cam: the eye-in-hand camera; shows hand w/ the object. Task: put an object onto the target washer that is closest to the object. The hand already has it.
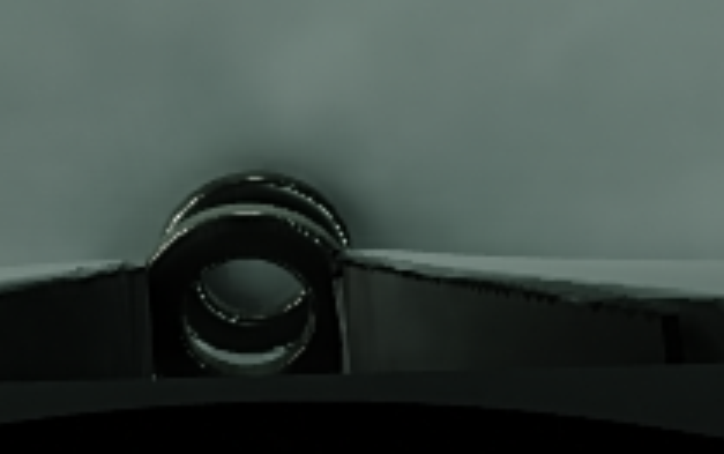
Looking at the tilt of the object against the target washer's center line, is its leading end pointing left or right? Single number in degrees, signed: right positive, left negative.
3
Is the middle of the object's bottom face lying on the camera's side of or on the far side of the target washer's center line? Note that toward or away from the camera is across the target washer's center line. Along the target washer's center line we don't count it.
Camera's side
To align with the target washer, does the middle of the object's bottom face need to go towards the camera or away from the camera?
Away
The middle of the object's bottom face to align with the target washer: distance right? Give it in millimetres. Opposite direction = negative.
1.3
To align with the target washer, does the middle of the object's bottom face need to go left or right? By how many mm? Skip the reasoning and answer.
1.3 mm right
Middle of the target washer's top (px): (255, 270)
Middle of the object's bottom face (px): (247, 308)
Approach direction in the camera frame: [-0.09, -0.39, 0.91]
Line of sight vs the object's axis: 27 degrees
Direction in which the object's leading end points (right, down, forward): [-0.04, -0.38, 0.92]
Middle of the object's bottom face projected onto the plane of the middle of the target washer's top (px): (237, 238)
